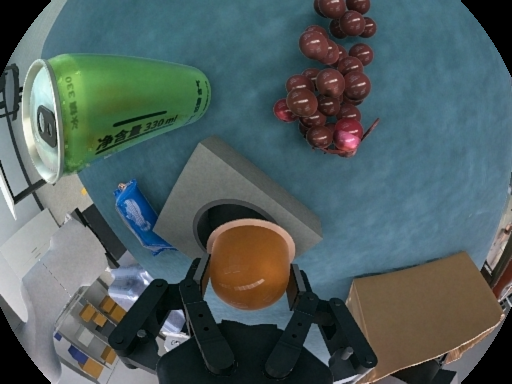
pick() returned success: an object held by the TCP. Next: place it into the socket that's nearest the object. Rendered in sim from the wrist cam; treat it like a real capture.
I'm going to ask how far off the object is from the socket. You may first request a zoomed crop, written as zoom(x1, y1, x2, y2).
zoom(180, 150, 390, 360)
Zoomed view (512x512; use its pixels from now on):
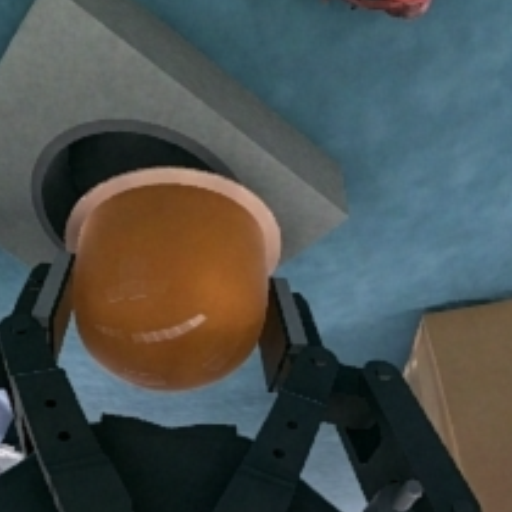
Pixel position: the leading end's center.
[172, 251]
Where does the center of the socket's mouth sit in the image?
[136, 219]
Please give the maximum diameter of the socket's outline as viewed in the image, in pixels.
204
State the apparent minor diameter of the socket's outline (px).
146
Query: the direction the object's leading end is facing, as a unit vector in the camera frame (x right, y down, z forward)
[0.02, -0.49, 0.87]
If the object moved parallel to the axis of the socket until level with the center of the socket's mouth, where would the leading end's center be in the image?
[181, 219]
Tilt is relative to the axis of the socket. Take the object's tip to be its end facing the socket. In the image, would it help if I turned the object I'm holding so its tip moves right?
Yes
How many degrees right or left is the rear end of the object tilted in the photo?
9° right.
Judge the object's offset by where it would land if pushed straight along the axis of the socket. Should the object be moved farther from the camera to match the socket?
Yes
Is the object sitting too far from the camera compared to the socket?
No
